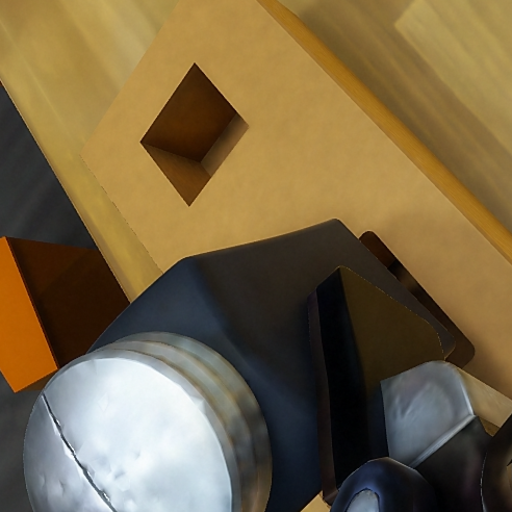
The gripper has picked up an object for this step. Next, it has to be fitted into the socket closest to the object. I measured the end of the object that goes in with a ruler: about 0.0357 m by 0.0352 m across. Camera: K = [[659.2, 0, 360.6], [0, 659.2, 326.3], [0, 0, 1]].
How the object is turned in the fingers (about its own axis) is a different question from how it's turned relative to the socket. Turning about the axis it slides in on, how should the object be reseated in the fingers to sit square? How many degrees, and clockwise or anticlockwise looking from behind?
4 degrees clockwise
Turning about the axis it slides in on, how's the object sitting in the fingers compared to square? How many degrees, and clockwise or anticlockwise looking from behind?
4 degrees anticlockwise
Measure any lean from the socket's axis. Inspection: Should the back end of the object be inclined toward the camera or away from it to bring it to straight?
The back end should be inclined 7° away from the camera.
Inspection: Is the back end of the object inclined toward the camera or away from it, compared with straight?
The back end is inclined 7° toward the camera.
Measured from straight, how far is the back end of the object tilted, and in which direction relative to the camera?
7°, toward the camera
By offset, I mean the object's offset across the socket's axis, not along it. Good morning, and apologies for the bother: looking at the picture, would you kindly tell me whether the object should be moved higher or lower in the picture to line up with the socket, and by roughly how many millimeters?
Lower, by 2 mm
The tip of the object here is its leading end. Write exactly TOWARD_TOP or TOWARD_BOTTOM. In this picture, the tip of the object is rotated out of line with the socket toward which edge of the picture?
TOWARD_TOP
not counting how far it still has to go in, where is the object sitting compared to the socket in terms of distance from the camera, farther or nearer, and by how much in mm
farther, 1 mm
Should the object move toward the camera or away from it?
toward
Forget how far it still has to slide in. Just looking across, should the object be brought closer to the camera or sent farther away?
closer
